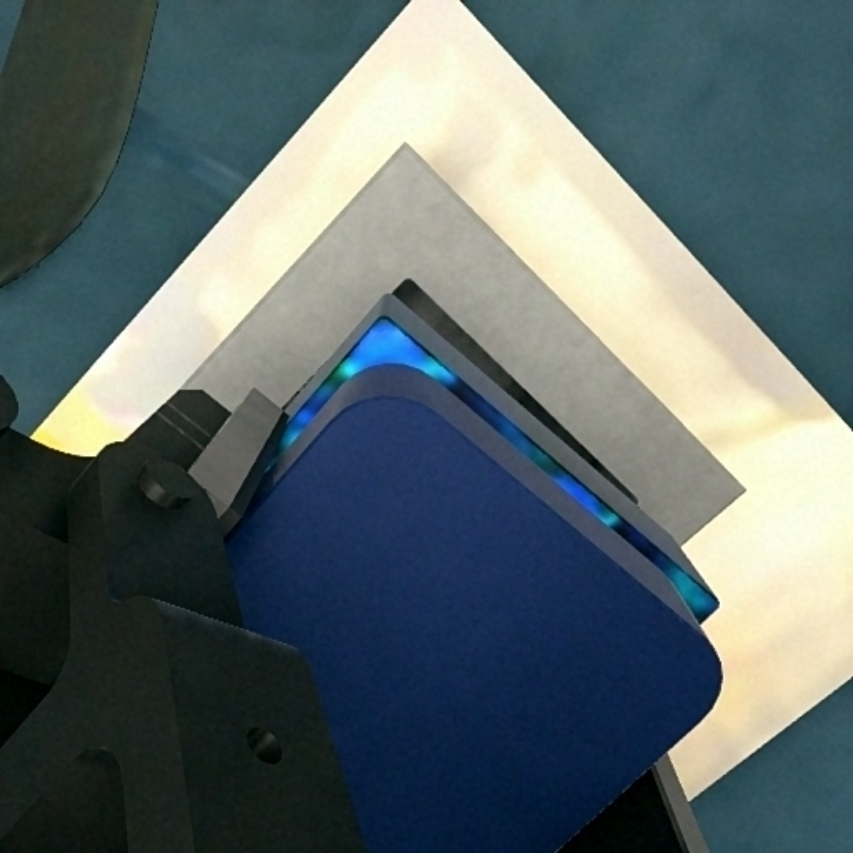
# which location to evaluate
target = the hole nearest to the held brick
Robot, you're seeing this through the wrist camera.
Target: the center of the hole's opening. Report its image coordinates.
(412,505)

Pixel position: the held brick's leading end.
(409,555)

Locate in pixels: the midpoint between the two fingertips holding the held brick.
(413,599)

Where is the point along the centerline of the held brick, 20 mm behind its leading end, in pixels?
(408,615)

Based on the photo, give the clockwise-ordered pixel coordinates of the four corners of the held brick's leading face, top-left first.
(387,288), (674,536), (427,777), (144,573)

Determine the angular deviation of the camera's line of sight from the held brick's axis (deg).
25.5

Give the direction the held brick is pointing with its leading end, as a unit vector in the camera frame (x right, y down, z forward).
[-0.02, -0.29, 0.96]

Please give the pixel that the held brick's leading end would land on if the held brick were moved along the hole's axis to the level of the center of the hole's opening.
(411,488)

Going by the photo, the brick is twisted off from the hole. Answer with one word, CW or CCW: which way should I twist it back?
CW

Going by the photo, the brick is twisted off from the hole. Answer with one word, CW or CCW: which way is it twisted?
CCW

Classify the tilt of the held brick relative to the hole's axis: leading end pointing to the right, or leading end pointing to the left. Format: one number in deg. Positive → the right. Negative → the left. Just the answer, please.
-0.5

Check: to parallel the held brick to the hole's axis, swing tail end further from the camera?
yes

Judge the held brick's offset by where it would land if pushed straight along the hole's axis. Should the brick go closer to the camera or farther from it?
Farther

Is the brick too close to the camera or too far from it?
Too close

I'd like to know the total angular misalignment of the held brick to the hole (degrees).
1.7
